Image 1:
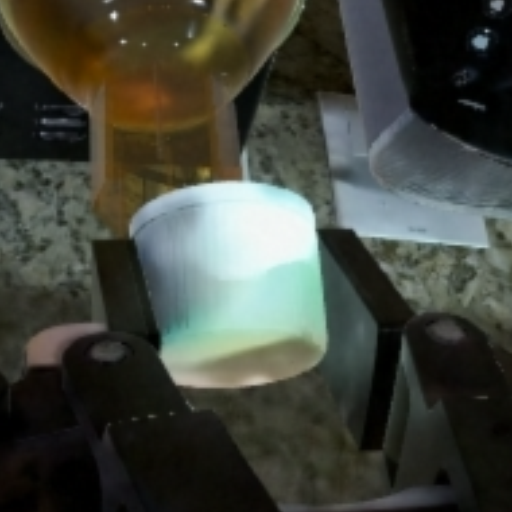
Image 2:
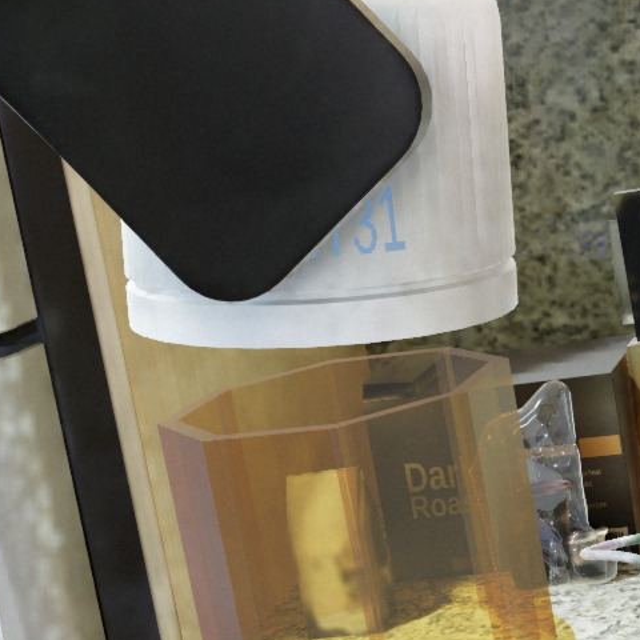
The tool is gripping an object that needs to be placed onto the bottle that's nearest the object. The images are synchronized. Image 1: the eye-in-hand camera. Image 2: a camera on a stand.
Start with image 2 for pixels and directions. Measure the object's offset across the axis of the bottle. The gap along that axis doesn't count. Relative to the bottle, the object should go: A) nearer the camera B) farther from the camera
A
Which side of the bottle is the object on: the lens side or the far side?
the far side
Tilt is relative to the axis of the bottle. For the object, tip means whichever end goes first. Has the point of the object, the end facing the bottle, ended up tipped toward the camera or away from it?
Away from it
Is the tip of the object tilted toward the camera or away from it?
away
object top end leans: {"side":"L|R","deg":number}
{"side":"R","deg":6.3}
